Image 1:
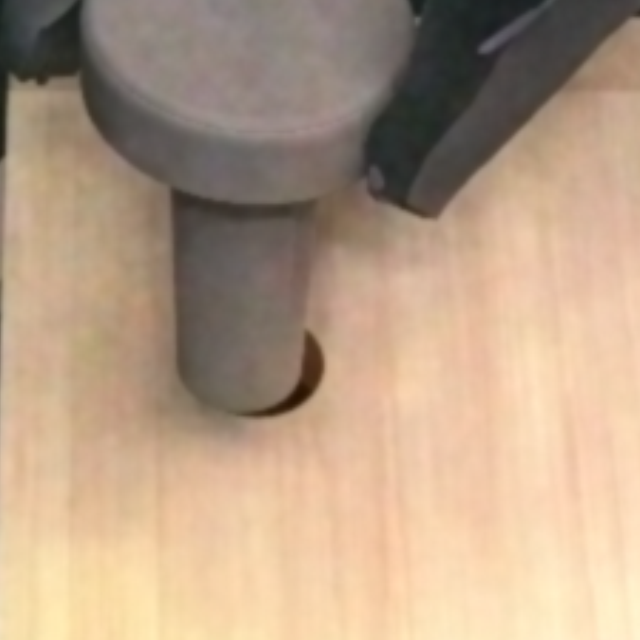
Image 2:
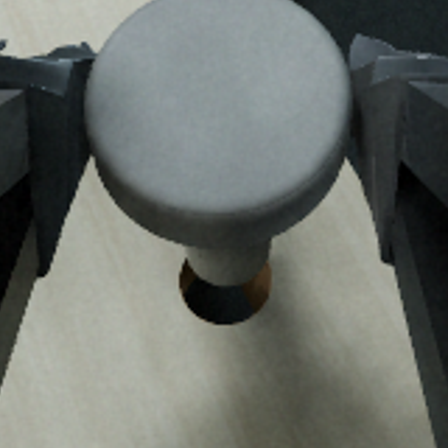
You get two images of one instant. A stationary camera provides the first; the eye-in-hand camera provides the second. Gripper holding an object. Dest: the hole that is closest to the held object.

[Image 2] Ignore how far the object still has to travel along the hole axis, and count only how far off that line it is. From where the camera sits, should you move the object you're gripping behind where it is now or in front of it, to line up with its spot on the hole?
In front

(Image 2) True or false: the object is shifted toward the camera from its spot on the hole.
False

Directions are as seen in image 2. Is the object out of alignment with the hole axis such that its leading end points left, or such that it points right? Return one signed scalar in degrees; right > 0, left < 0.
1

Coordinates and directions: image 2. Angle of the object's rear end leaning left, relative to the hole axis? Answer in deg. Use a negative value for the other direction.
1

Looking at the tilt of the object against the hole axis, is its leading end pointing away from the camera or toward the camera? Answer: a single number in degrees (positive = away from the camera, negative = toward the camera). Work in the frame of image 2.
5

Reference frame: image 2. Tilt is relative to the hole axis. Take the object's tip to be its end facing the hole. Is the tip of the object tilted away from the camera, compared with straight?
Yes

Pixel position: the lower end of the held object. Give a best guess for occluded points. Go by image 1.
[239, 367]

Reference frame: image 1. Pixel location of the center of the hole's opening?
[258, 364]

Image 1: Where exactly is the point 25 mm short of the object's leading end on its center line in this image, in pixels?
[244, 219]

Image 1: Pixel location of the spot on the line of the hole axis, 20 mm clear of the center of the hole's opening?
[251, 259]

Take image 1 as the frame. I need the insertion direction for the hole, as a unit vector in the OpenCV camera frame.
[-0.12, 0.49, 0.87]

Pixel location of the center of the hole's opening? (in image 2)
[225, 279]

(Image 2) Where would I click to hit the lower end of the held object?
[228, 244]

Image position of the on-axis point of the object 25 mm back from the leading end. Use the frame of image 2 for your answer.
[224, 185]

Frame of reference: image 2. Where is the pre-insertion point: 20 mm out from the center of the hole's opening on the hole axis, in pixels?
[226, 225]

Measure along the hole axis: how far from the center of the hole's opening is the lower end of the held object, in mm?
4.4 mm

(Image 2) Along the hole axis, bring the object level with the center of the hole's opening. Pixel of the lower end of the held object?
[228, 256]

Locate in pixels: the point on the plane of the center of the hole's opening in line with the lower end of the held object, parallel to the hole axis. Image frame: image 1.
[240, 389]
